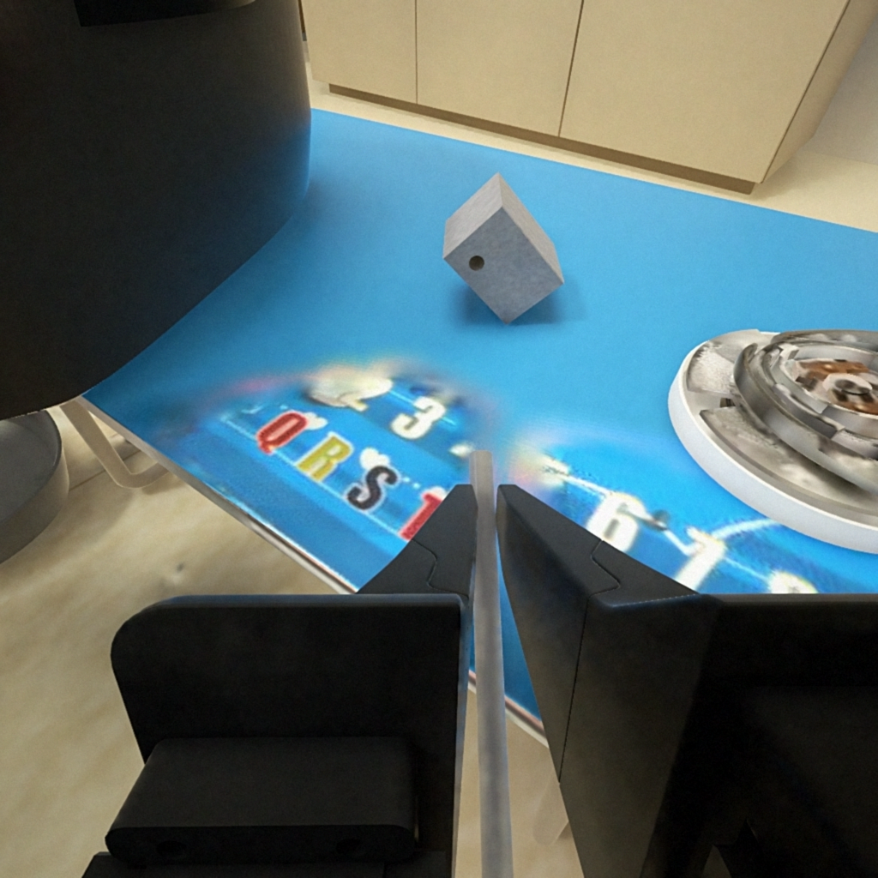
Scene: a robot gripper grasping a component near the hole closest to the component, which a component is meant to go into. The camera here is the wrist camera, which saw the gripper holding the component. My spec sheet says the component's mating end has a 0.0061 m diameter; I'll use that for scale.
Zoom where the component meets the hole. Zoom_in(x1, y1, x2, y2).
zoom_in(220, 100, 700, 580)
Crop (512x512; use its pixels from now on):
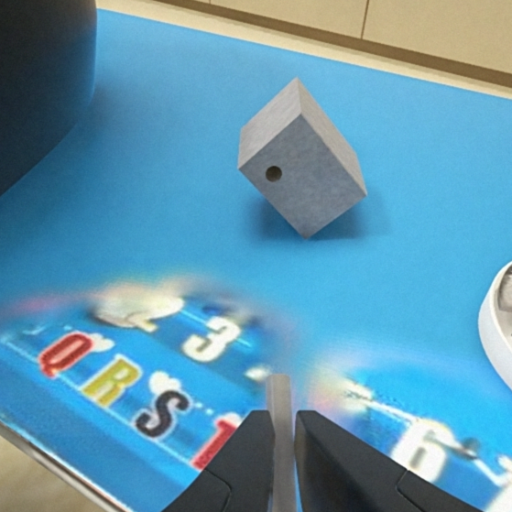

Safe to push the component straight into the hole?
No. Swing the component's back end 21° nearer to the camera, pivoting on its leading end. Move the component 8.3 mm further from the camera. Then guide it straight in.

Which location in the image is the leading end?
(277, 377)

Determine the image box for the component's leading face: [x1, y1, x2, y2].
[265, 372, 290, 381]

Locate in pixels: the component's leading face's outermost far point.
(277, 381)

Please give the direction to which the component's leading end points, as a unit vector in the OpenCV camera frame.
[-0.01, -0.92, 0.39]

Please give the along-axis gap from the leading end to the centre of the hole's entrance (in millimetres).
121.3 mm

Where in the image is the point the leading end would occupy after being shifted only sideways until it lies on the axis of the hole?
(278, 398)

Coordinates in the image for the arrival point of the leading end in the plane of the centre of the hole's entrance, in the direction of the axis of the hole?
(273, 154)
